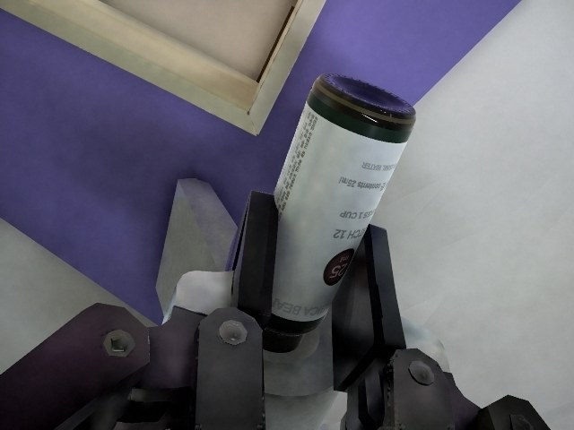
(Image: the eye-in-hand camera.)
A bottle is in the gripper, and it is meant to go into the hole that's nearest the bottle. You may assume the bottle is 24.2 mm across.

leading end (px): x=271, y=328
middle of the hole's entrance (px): x=273, y=324
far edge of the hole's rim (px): x=284, y=295
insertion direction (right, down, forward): [-0.28, 0.82, 0.50]
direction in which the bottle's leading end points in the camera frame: [-0.32, 0.84, 0.45]
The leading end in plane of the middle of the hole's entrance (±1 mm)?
yes
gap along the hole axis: 0.7 mm
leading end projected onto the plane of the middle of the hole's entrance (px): x=270, y=330
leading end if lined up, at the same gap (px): x=273, y=322
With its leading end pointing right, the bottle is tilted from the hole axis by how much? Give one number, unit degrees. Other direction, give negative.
-1
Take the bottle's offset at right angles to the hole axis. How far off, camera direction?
2.6 mm too close to the camera.
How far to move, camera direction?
2.6 mm away from the camera.
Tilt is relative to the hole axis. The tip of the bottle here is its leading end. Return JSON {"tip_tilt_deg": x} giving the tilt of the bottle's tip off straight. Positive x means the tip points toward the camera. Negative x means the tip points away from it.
{"tip_tilt_deg": 3}
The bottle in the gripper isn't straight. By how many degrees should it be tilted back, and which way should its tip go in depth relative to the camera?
3°, tip away from the camera
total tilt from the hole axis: 3 deg
